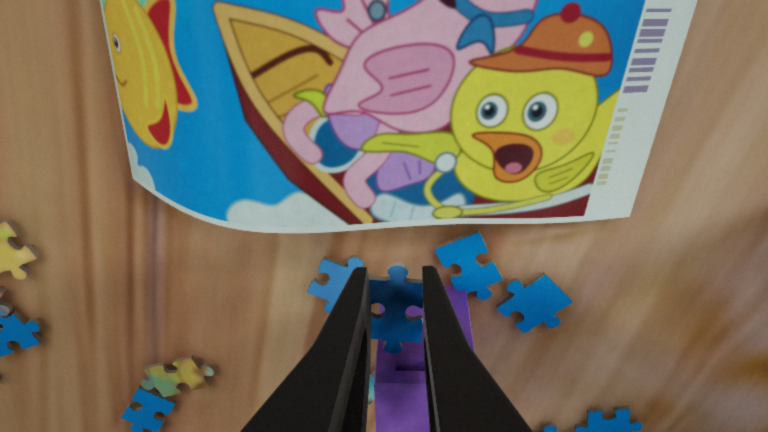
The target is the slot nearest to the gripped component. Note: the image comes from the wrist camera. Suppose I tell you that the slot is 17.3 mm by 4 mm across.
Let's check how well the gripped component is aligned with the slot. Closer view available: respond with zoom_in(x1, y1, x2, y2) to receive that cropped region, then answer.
zoom_in(250, 200, 480, 430)
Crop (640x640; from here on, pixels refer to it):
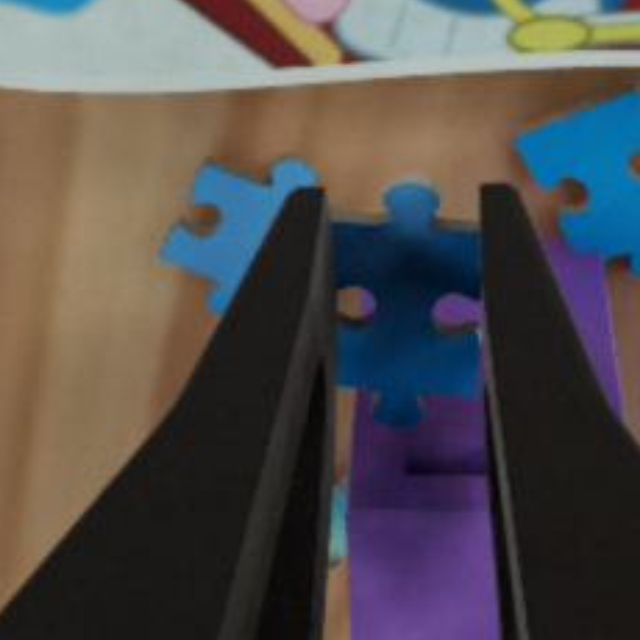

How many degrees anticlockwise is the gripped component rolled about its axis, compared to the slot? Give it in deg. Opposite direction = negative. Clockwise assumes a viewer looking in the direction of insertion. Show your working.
Across its leading end, its midline runs from [371, 419] to [421, 423]
Matched to the slot, that would run from [371, 420] to [421, 423]
So it's rolled about 1° clockwise
Final answer: -1

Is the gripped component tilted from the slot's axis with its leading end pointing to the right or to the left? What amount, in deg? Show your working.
Leading end at [396, 421]
30 mm back along its center line: [413, 178]
If it were straight, that would be at [391, 175]
The difference has a component of 21.9 px to the right
At about 10.98 px/mm, that's 21.9 / 10.98 = 2.0 mm
Its tail end leans asin(2.0 / 30) = 4° that way, so its leading end points to the left
Final answer: Left, 4 degrees

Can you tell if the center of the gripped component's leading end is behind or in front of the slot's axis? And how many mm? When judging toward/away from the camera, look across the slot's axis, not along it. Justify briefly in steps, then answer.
Leading end at [396, 421], slot at [490, 461]
Gap along the axis ≈ 2.0 mm
Pushed straight in, it lands at [396, 436]
Its miss has a component of 23.6 px away from the viewer
Scale that way ≈ 7.18 px/mm
Offset = 23.6 / 7.18 = 3.3 mm
Final answer: Behind, 3.3 mm

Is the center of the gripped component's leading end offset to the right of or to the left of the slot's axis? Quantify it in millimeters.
Left, 9.4 mm

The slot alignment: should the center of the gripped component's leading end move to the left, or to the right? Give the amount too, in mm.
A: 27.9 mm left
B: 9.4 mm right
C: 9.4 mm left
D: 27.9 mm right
B

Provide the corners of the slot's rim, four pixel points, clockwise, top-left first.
[404, 445], [577, 447], [580, 477], [403, 474]

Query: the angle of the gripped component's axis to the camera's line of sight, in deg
46 degrees

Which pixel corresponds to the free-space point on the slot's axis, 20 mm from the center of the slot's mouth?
[494, 302]

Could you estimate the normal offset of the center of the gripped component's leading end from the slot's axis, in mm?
10.0 mm
